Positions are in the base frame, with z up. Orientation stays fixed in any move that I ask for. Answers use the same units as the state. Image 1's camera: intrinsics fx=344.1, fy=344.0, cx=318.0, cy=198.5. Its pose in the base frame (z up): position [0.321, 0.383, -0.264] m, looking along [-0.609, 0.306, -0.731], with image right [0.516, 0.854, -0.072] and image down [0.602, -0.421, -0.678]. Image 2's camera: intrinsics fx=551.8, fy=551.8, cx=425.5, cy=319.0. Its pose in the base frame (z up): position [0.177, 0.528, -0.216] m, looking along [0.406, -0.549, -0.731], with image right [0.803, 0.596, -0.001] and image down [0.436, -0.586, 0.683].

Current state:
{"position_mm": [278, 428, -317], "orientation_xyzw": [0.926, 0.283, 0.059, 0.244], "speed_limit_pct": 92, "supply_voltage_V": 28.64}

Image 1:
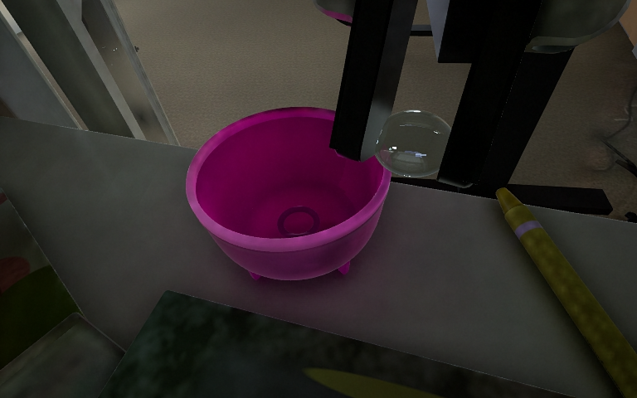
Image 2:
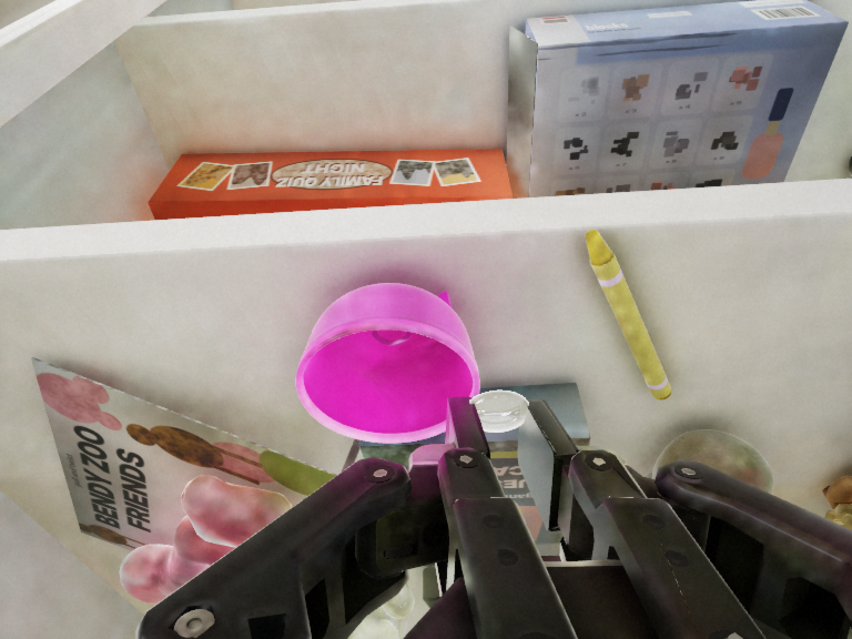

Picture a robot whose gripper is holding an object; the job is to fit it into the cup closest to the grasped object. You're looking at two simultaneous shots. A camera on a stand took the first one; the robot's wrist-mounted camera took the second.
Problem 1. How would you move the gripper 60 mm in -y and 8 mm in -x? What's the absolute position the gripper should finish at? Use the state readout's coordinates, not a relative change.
[270, 368, -317]
